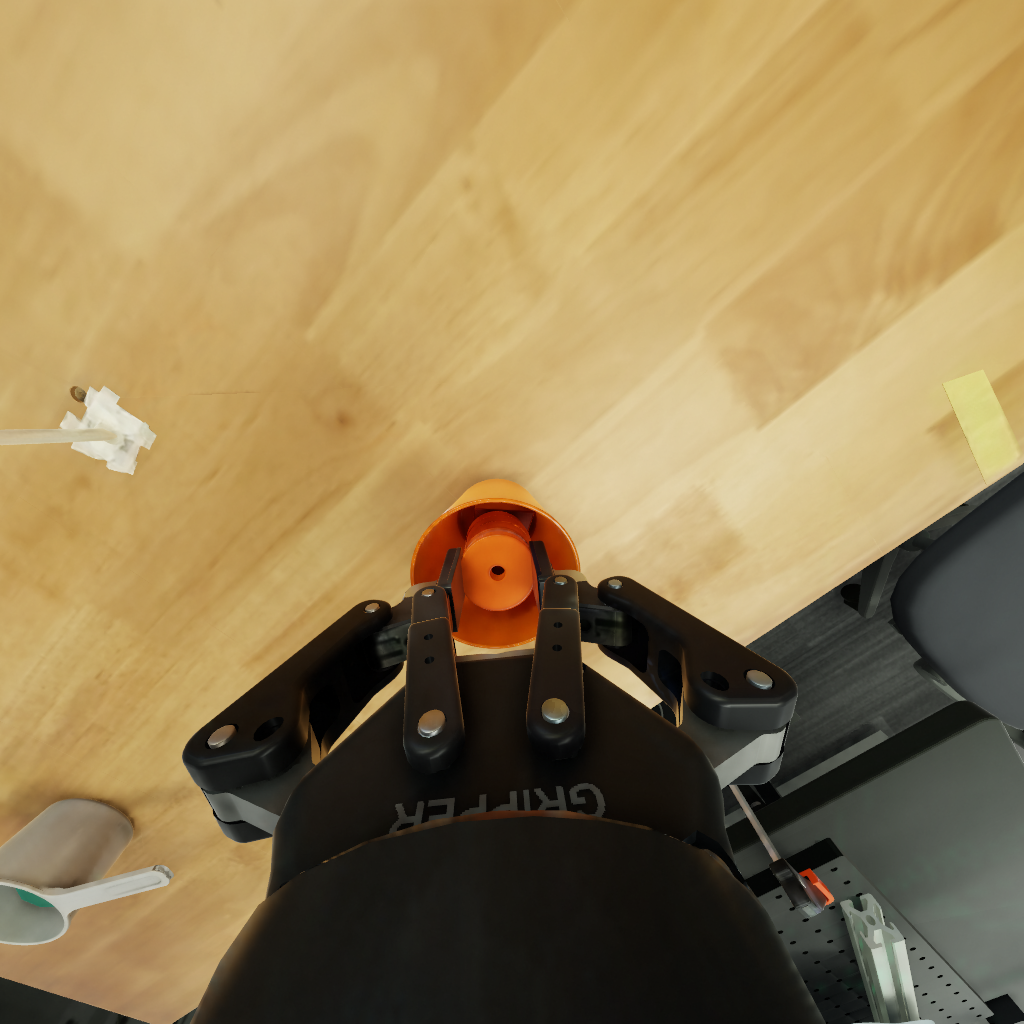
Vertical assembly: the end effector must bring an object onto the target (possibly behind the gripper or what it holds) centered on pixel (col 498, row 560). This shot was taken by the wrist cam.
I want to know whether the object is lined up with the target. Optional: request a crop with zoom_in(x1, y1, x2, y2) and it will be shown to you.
zoom_in(430, 490, 580, 640)
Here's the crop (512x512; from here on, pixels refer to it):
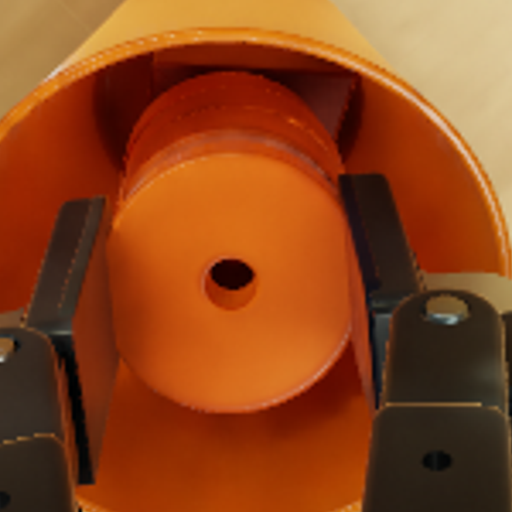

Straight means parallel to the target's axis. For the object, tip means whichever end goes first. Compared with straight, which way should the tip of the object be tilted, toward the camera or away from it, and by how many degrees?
Toward the camera, 13°

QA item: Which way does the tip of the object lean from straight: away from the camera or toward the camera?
The tip leans 13° away from the camera.
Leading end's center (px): [233, 265]
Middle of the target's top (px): [233, 242]
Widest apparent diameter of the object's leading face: 253 px
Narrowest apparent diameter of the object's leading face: 247 px
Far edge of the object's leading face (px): [232, 388]
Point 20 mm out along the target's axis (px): [233, 310]
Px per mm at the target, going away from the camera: 5.9
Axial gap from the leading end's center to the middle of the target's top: 7.4 mm
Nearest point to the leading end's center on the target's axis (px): [233, 265]
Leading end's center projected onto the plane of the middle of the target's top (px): [233, 241]
